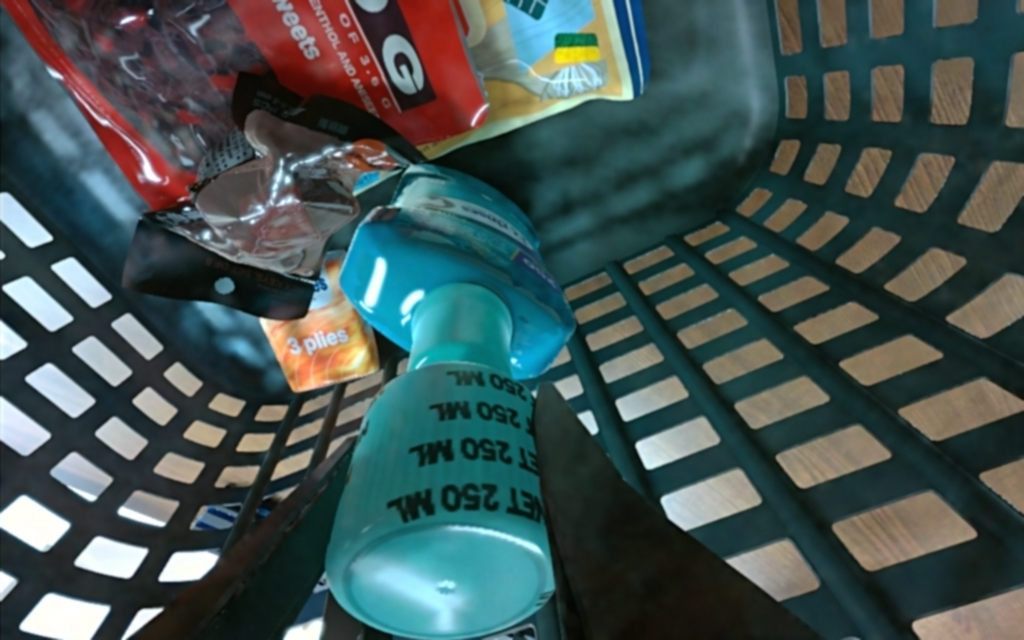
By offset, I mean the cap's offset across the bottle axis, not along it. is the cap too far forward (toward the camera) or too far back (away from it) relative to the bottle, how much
too far forward, 2.6 mm
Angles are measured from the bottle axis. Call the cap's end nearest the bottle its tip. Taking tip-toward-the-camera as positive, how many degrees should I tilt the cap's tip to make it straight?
-2 degrees
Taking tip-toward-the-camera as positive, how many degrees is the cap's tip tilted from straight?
2 degrees
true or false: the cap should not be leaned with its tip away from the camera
false
